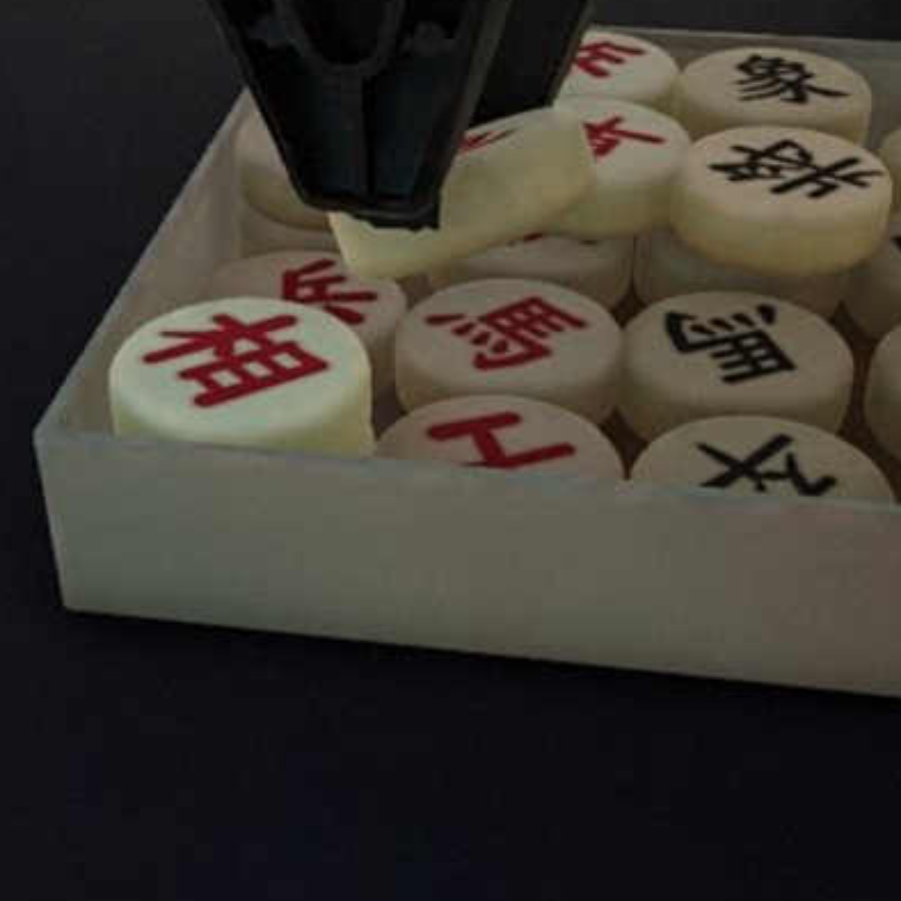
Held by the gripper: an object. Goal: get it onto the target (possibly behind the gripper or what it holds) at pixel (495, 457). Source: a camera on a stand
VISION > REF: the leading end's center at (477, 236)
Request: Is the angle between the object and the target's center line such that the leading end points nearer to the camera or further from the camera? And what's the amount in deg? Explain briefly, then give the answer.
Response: If it were straight, the object would be seen about 63° from end-on
It's seen about 82° from end-on
Its upper end leans 82 - 63 = 19° further from the camera, so its leading end points nearer to the camera
Answer: 19° nearer

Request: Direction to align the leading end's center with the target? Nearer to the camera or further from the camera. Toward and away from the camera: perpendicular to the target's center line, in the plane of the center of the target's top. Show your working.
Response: Leading end at (477, 236), target at (495, 457)
Gap along the axis ≈ 19.4 mm
Pushed straight on, it lands at (473, 399)
Its miss has a component of 57.8 px further from the camera
Scale that way ≈ 5.34 px/mm
Offset = 57.8 / 5.34 = 10.8 mm
Answer: nearer

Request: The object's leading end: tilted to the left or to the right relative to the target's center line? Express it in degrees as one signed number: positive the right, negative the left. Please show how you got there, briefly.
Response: Leading end at (477, 236)
10 mm back along its center line: (443, 140)
If it were straight, that would be at (479, 142)
The difference has a component of 36.6 px to the left
At about 10.27 px/mm, that's 36.6 / 10.27 = 3.6 mm
Its upper end leans asin(3.6 / 10) = 21° that way, so its leading end points to the right
Answer: 21

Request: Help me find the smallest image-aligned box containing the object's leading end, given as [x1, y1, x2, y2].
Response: [354, 188, 602, 287]

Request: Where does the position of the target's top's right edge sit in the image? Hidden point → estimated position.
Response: (622, 461)
